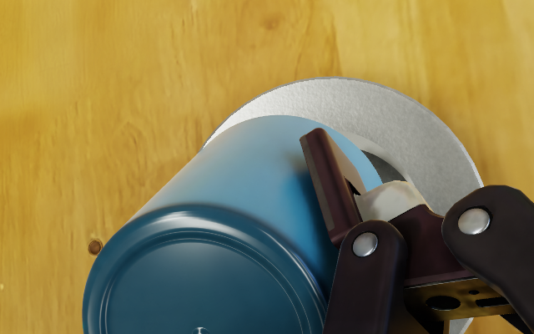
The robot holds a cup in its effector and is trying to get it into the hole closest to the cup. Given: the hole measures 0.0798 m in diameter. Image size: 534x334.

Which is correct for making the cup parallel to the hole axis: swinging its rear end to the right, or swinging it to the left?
Left
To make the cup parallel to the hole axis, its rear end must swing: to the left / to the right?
Left
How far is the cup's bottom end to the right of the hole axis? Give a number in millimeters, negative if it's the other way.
-10
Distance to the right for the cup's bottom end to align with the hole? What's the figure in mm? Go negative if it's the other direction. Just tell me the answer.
10
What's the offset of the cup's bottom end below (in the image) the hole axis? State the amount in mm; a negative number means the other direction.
-2
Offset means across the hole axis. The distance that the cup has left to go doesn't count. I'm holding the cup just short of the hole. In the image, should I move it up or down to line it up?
down
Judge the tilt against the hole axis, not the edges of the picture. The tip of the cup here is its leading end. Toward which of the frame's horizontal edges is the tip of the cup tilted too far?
Toward the top edge
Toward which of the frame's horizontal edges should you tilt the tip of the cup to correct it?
Toward the bottom edge
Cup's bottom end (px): (280, 222)
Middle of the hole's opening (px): (317, 229)
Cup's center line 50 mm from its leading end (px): (244, 275)
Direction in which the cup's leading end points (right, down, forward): [0.22, -0.18, 0.96]
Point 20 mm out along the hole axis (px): (305, 226)
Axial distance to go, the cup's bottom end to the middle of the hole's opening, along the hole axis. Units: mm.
Can't tell exactly when looking along the axis: roughly 0 to 20 mm. A side view would settle it.
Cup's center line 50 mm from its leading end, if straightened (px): (228, 208)
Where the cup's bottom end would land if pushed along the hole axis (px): (291, 224)
